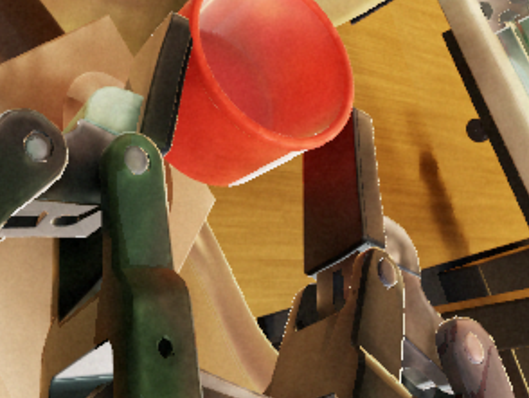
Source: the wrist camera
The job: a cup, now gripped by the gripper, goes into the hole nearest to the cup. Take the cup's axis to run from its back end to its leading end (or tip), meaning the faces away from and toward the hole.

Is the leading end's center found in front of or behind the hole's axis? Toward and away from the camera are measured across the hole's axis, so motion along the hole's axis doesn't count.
Behind
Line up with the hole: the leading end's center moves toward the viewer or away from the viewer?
Toward
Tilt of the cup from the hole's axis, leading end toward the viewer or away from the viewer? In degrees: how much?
Away, 28 degrees
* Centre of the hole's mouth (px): (121, 149)
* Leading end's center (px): (208, 101)
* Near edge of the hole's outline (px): (74, 175)
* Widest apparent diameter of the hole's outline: 176 px
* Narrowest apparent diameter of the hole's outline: 94 px
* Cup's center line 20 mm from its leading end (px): (245, 72)
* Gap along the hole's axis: 30 mm
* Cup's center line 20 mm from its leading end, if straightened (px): (264, 70)
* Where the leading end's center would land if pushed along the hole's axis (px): (130, 143)
